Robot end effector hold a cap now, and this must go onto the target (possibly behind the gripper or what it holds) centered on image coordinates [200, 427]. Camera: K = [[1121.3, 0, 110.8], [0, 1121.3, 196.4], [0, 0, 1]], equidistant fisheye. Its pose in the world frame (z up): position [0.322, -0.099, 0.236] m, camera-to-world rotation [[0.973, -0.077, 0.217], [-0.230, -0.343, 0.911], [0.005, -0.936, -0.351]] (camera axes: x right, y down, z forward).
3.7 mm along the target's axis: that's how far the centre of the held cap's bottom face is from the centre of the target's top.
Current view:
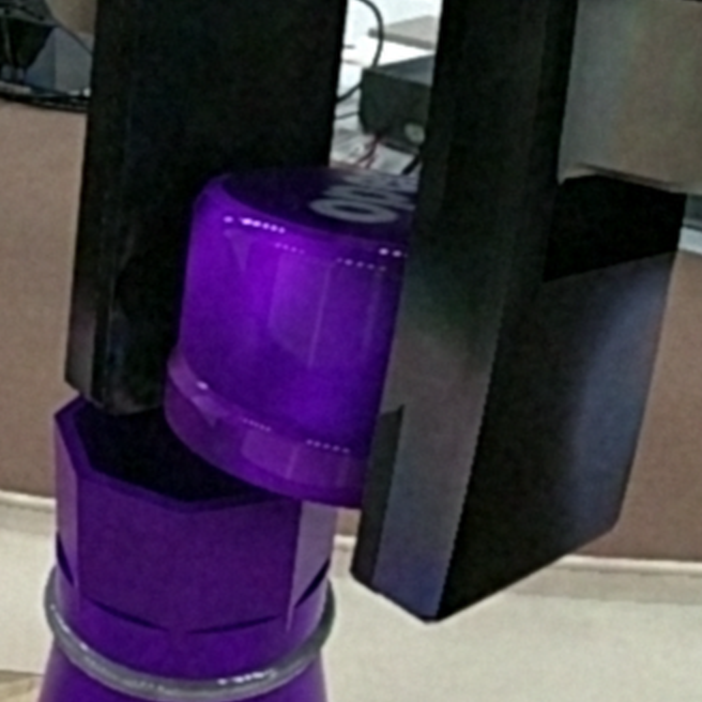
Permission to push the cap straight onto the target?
No. Swing the cap's tail end 3° left and 8° closer to the camera, pivoting on its bottom. Shift the cap 12 mm left and 3 mm farther from the camera. Then push it straight on.
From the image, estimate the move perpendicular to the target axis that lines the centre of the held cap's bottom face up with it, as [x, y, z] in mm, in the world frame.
[-9.7, 7.9, 0.0]
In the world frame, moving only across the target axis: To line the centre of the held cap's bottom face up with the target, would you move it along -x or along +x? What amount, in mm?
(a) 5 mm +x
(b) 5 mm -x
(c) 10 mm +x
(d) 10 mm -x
d
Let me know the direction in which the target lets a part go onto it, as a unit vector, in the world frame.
[0.00, 0.00, -1.00]
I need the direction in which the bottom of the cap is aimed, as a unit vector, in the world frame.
[-0.11, -0.11, -0.99]
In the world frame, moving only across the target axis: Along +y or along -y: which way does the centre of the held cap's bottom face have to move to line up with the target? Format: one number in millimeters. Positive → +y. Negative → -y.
8
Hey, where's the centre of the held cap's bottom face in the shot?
(353, 422)
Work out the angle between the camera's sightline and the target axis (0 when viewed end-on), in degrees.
58°
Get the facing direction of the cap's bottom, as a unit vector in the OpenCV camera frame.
[-0.09, 0.97, 0.22]
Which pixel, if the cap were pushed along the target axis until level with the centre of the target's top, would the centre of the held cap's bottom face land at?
(347, 462)
